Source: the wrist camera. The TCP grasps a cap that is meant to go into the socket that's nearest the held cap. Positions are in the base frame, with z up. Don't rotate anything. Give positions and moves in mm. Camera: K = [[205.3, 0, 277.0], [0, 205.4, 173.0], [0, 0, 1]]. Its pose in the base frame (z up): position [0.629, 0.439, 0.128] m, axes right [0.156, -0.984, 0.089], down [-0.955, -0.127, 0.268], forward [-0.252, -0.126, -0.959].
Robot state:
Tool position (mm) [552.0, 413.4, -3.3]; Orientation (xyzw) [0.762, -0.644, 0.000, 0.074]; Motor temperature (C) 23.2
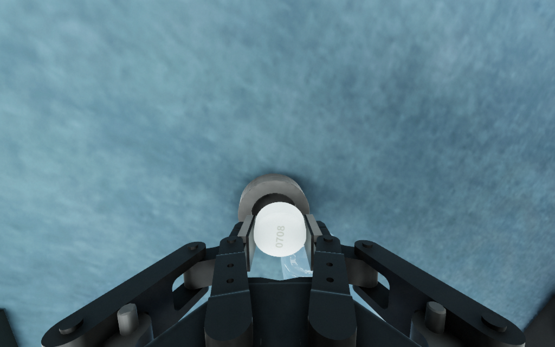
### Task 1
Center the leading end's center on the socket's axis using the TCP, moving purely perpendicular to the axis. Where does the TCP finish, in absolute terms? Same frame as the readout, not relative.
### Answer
[551.3, 416.4, -3.3]
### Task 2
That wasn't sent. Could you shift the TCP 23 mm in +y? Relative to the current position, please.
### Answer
[0.0, 23.0, 0.0]
